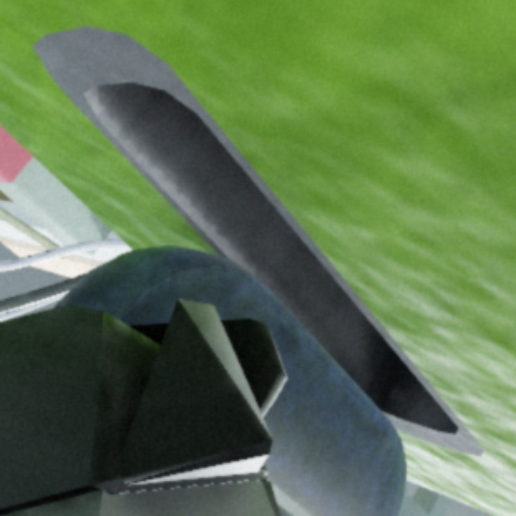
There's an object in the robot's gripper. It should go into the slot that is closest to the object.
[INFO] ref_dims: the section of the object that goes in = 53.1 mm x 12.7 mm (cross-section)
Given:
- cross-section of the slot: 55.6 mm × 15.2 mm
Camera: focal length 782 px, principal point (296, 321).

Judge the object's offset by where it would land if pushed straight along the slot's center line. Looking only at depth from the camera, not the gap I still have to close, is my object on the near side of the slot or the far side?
It's on the far side.

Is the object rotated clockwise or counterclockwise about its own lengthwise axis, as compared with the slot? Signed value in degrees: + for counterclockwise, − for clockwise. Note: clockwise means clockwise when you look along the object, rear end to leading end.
-1

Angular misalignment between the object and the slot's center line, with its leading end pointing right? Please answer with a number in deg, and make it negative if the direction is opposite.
0

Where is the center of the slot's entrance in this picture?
(300, 292)

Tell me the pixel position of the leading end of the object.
(309, 346)

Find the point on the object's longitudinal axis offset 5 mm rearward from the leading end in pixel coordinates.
(287, 382)

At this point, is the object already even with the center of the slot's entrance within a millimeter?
Yes

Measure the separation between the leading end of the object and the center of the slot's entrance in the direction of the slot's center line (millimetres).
1 mm

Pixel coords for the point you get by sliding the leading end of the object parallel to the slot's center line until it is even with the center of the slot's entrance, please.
(312, 341)

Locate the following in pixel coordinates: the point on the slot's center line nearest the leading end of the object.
(296, 297)
